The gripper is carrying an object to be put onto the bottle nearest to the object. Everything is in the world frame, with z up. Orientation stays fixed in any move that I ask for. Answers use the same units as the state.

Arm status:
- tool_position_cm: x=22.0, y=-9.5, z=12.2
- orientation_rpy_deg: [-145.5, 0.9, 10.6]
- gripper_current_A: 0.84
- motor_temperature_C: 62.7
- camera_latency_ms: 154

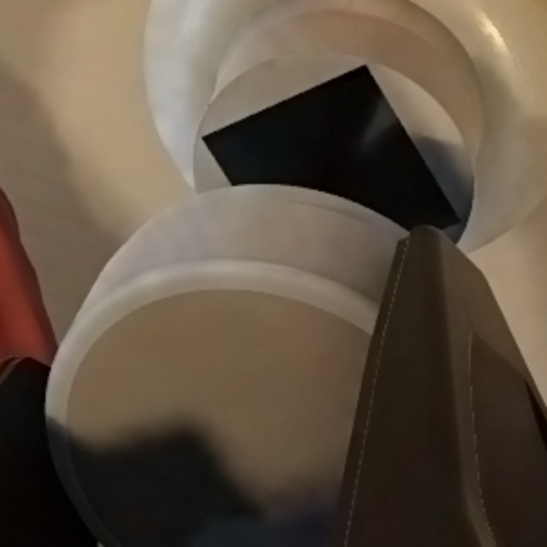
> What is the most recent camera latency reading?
154 ms

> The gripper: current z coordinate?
12.2 cm

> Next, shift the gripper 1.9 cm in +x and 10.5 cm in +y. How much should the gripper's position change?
x=1.9, y=10.5, z=0.0
